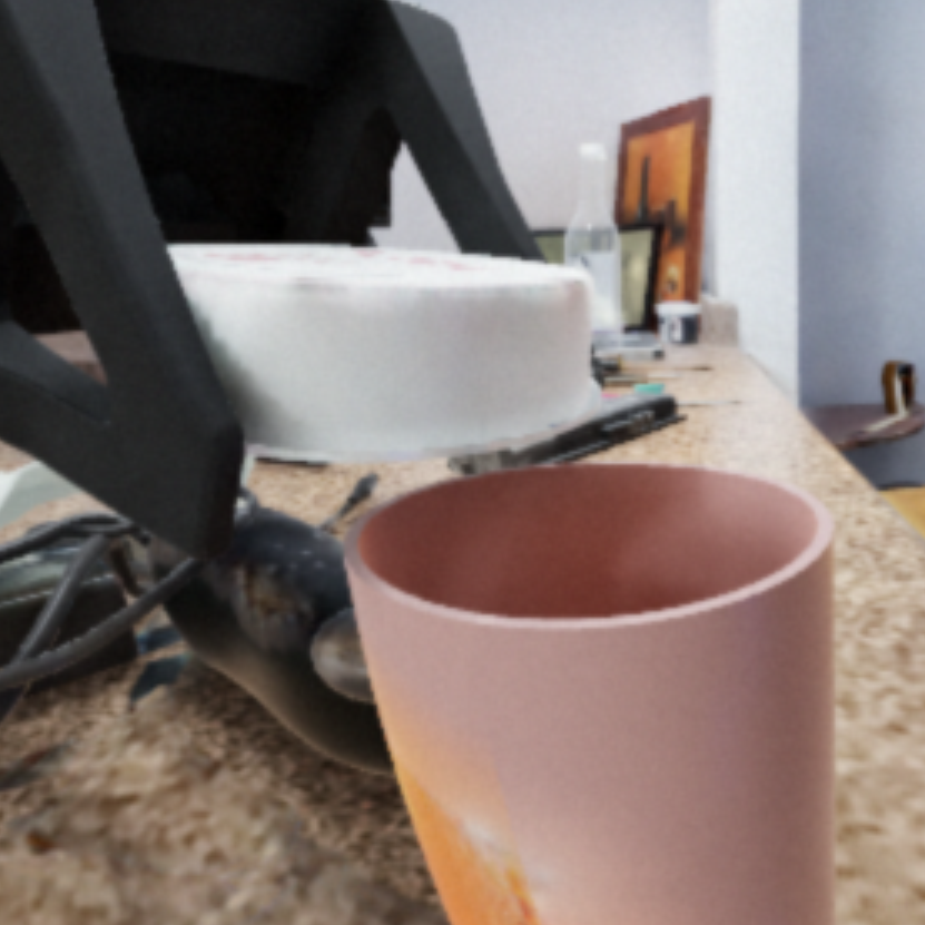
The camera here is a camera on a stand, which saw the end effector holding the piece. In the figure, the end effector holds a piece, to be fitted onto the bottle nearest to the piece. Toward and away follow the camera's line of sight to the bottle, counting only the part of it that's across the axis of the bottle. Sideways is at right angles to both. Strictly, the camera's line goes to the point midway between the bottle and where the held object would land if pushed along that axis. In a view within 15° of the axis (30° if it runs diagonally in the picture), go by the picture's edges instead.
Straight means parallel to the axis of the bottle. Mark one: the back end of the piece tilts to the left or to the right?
right
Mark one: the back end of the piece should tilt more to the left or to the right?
left
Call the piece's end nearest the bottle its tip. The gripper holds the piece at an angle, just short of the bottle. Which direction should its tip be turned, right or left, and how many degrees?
Right, 4 degrees
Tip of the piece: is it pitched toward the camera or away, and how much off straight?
Away, 4°
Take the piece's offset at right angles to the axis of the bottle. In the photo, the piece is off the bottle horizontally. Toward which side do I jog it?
The right side
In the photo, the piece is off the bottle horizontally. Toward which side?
The left side
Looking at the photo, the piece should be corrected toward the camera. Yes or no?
Yes
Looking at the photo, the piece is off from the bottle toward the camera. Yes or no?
No
